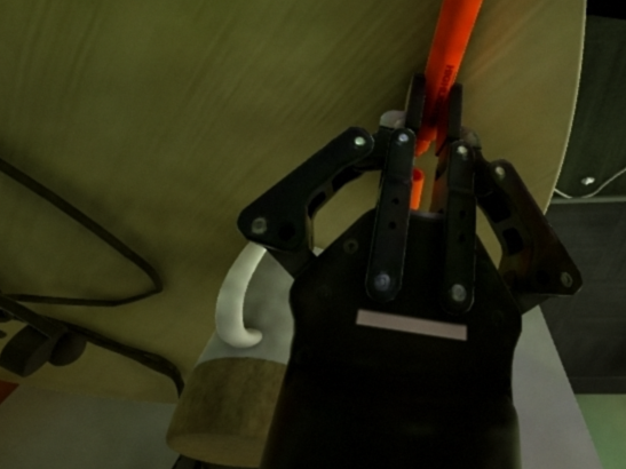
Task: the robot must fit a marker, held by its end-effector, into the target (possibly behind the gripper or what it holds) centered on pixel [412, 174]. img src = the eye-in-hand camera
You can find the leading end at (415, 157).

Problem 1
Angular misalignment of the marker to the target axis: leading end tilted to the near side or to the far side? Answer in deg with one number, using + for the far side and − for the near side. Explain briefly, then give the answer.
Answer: Leading end at (415, 157)
50 mm back along its center line: (437, 84)
If it were straight, that would be at (426, 81)
The difference has a component of 0.5 px to the near side
At about 0.55 px/mm, that's 0.5 / 0.55 = 0.9 mm
Its rear end leans asin(0.9 / 50) = 1° that way, so its leading end points to the far side
Answer: +1

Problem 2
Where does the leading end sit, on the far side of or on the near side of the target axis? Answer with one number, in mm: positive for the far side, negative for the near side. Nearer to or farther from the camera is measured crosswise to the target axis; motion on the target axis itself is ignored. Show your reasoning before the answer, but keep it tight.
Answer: Leading end at (415, 157), target at (412, 174)
Gap along the axis ≈ 14.5 mm
Pushed straight in, it lands at (412, 175)
Its miss has a component of 1.4 px to the near side
Scale that way ≈ 0.89 px/mm
Offset = 1.4 / 0.89 = 1.6 mm
Answer: -1.6

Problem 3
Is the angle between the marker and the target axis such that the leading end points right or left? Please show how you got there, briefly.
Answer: Leading end at (415, 157)
50 mm back along its center line: (437, 84)
If it were straight, that would be at (426, 81)
The difference has a component of 10.7 px right
At about 1.84 px/mm, that's 10.7 / 1.84 = 5.8 mm
Its rear end leans asin(5.8 / 50) = 7° that way, so its leading end points left
Answer: left

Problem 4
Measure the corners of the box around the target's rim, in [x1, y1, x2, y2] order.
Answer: [403, 169, 421, 180]

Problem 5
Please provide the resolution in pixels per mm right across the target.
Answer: 1.5
